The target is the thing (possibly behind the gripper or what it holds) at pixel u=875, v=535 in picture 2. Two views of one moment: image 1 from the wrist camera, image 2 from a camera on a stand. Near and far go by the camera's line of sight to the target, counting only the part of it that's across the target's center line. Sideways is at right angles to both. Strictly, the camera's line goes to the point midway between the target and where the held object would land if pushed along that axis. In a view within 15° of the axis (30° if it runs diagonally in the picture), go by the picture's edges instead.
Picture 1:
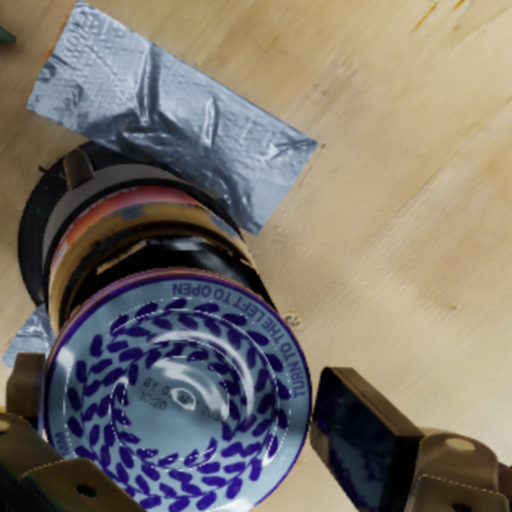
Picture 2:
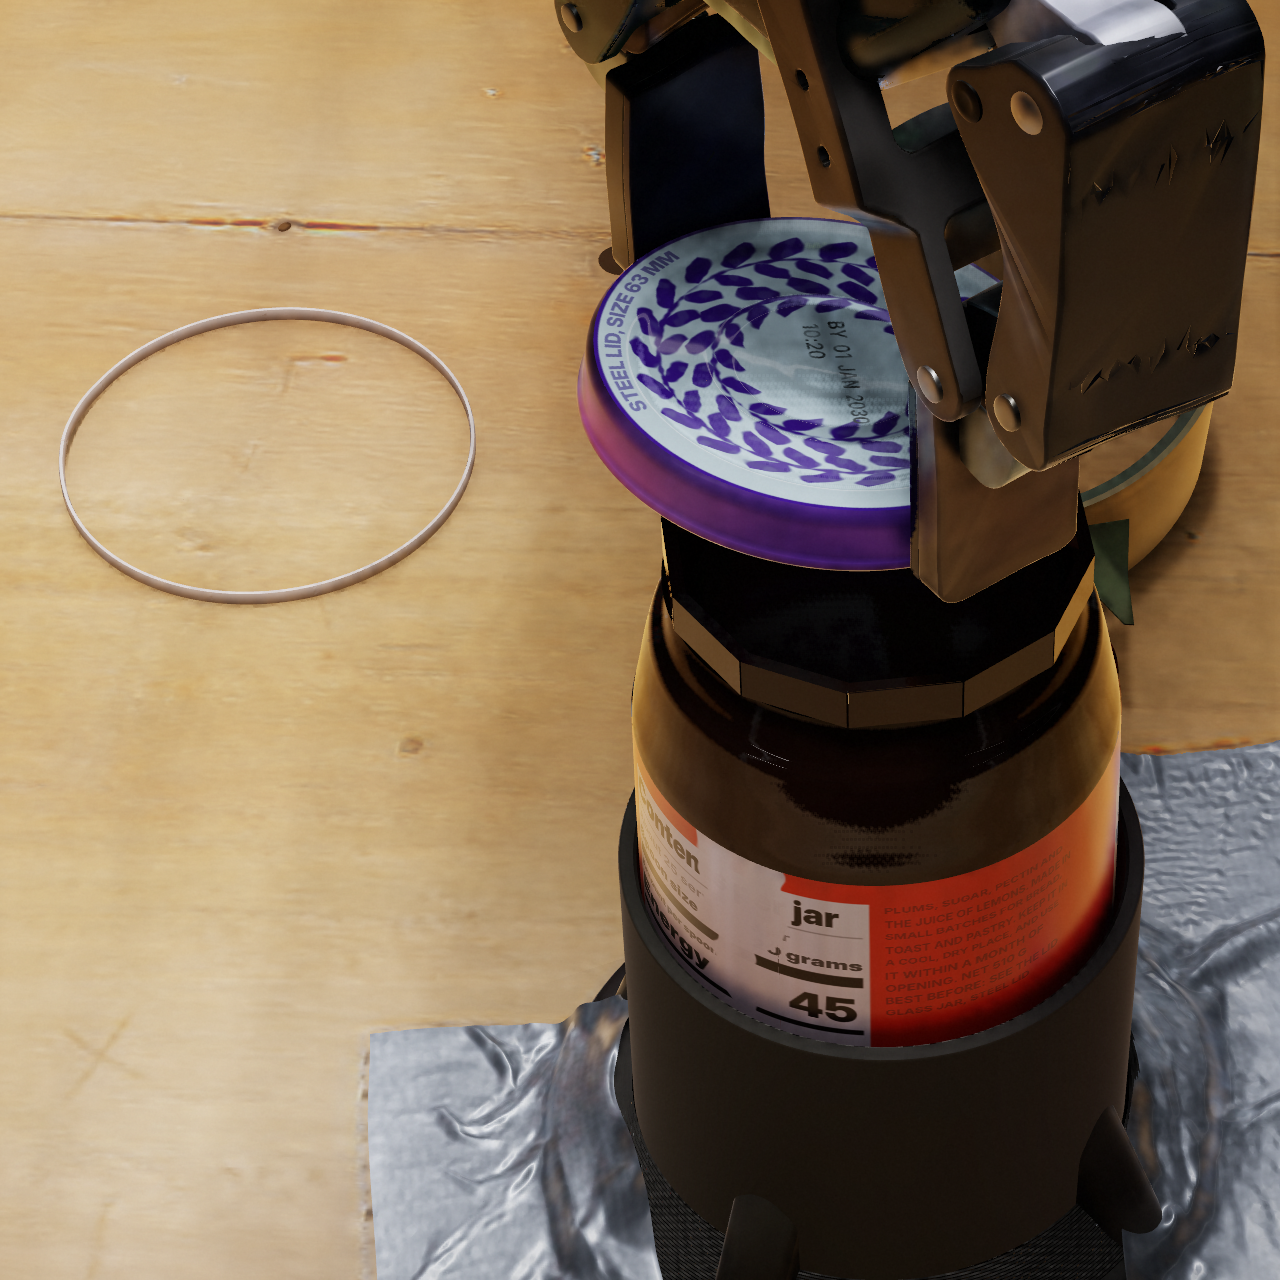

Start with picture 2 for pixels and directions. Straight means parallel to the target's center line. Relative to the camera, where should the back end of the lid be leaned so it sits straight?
Toward the camera
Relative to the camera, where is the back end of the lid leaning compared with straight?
Away from the camera
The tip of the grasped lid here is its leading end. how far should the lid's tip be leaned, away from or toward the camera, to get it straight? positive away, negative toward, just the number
+5°
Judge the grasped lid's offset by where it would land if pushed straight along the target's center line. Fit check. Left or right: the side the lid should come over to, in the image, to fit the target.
Right
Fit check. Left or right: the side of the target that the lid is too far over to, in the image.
Left
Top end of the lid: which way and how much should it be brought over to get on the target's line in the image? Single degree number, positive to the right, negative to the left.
-8°
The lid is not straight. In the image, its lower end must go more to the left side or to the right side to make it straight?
right
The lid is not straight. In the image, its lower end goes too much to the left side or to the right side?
left
